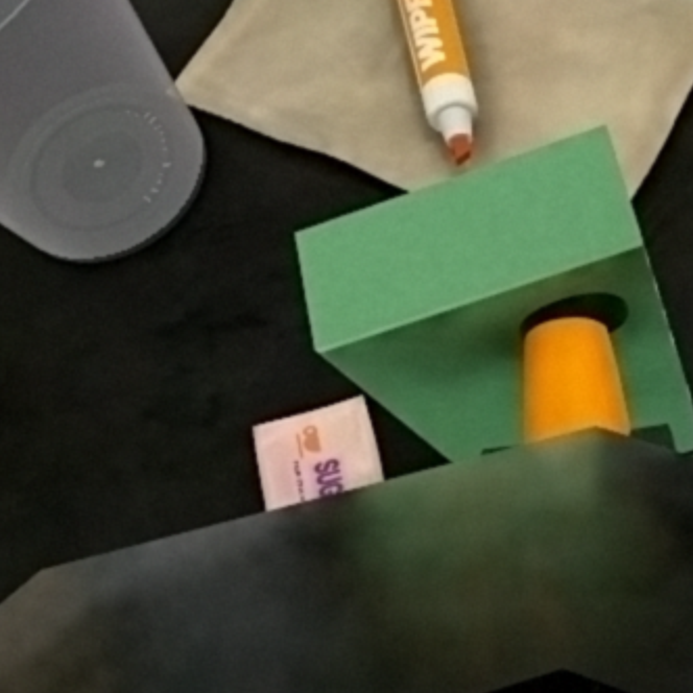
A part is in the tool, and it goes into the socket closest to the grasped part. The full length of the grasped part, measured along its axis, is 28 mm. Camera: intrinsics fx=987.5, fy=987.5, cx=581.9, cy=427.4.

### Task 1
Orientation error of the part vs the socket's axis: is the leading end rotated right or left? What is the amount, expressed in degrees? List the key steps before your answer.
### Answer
Leading end at (565, 333)
10 mm back along its center line: (572, 385)
If it were straight, that would be at (579, 382)
The difference has a component of 7.7 px left
At about 5.64 px/mm, that's 7.7 / 5.64 = 1.4 mm
Its back end leans asin(1.4 / 10) = 8° that way, so its leading end points right
Final answer: 8° right

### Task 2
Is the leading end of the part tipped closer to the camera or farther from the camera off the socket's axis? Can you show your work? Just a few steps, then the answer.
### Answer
Leading end at (565, 333)
10 mm back along its center line: (572, 385)
If it were straight, that would be at (579, 382)
The difference has a component of 0.8 px farther from the camera
At about 2.18 px/mm, that's 0.8 / 2.18 = 0.4 mm
Its back end leans asin(0.4 / 10) = 2° that way, so its leading end points closer to the camera
Final answer: closer

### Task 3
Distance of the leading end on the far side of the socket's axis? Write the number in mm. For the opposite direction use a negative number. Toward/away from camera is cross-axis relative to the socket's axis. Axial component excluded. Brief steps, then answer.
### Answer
Leading end at (565, 333), socket at (574, 322)
Gap along the axis ≈ 3.4 mm
Pushed straight in, it lands at (561, 317)
Its miss has a component of 9.0 px closer to the camera
Scale that way ≈ 2.44 px/mm
Offset = 9.0 / 2.44 = 3.7 mm
Final answer: -3.7
